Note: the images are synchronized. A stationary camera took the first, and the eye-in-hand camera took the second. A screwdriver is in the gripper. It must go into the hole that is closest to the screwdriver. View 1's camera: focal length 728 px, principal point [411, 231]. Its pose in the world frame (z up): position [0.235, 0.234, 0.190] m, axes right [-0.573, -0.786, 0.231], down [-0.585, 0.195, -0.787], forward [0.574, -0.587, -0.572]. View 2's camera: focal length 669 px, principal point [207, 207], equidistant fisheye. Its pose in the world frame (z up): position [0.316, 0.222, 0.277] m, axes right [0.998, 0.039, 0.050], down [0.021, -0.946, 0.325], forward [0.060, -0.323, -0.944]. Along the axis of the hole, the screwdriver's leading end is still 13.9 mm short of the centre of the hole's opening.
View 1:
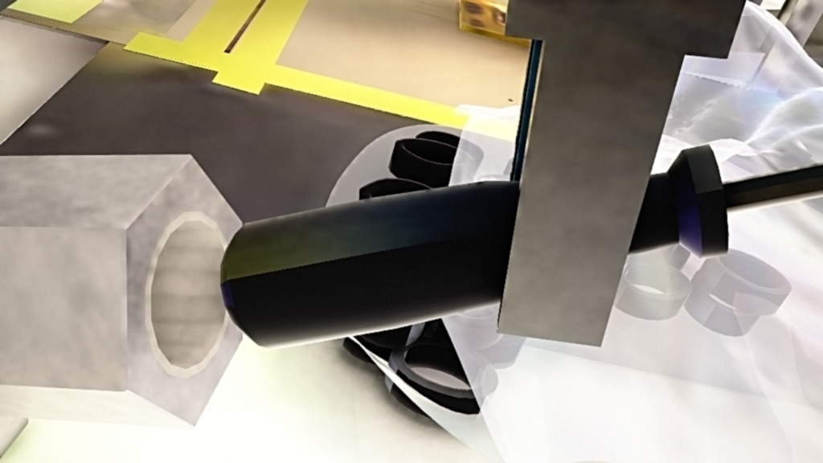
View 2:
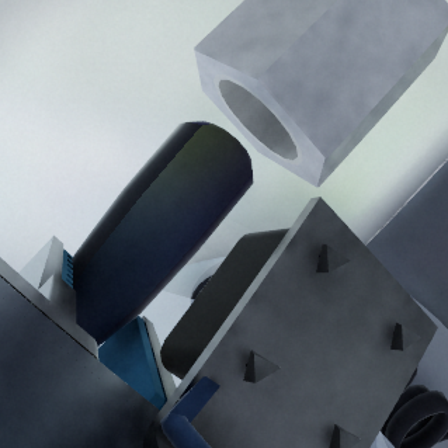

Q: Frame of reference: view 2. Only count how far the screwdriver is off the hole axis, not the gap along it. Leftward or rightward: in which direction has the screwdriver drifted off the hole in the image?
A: Leftward

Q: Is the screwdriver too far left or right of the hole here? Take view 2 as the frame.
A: left

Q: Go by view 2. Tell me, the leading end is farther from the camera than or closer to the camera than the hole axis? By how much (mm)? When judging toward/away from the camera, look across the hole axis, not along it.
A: Closer, 5 mm

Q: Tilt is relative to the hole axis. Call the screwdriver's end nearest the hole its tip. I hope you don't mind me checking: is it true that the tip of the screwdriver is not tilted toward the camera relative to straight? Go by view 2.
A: Yes

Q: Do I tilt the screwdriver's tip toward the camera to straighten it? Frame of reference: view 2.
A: Yes.

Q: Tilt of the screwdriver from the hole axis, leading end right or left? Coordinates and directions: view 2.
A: Left
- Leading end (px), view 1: [247, 287]
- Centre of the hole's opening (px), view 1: [193, 293]
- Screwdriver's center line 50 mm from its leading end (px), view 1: [486, 241]
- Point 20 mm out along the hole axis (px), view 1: [283, 295]
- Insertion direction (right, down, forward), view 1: [-0.98, -0.01, 0.19]
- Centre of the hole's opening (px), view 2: [257, 120]
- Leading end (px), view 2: [224, 146]
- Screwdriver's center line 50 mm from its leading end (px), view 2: [115, 279]
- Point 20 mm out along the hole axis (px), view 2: [212, 167]
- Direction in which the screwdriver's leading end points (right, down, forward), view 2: [0.59, -0.73, 0.34]
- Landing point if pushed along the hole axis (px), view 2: [256, 113]
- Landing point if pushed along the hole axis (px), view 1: [183, 285]

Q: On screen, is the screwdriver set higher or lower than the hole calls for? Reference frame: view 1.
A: higher

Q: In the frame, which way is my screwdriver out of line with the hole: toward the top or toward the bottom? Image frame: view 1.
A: top
